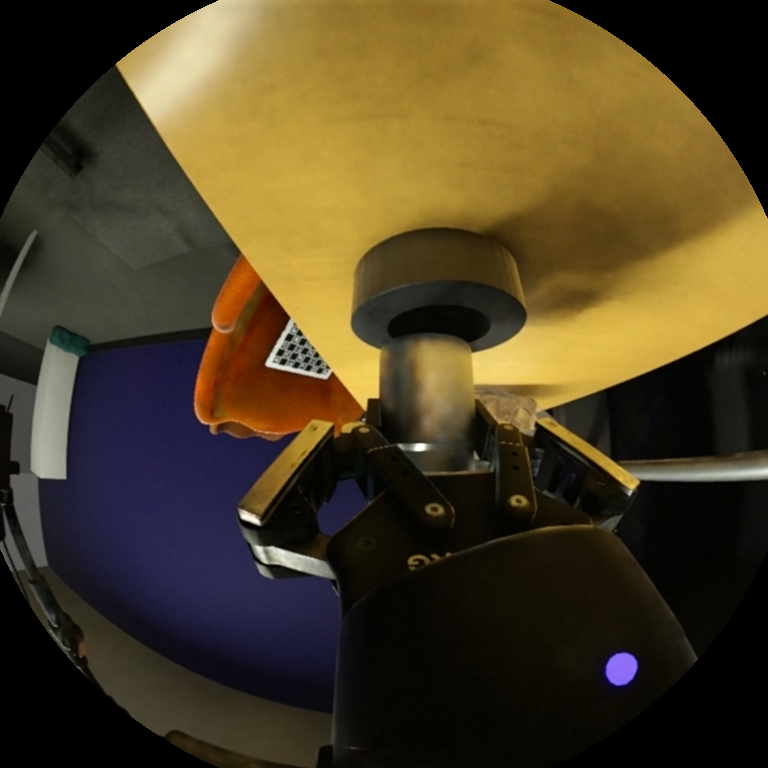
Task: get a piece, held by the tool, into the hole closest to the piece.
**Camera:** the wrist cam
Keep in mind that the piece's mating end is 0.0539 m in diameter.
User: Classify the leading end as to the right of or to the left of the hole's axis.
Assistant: left
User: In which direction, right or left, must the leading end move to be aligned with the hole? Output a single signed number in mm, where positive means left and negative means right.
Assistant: -8.2
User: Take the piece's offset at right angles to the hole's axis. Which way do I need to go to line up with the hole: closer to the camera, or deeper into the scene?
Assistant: Closer to the camera.
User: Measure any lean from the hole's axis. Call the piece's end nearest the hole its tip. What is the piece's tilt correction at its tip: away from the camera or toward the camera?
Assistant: The tip needs 5.0° away from the camera.
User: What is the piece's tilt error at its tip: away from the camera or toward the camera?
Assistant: The tip is off by 5.0° toward the camera.
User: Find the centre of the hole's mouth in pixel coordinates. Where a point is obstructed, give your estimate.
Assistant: (439, 329)
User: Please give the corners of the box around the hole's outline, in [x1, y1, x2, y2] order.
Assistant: [387, 304, 491, 347]
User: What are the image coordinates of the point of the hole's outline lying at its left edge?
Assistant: (387, 332)
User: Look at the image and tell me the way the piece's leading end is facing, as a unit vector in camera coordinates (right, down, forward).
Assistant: [0.00, -0.99, 0.14]
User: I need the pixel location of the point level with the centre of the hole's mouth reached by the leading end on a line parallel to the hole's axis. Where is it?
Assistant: (425, 340)
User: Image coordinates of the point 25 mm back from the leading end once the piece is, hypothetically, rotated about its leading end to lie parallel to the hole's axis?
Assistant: (426, 386)
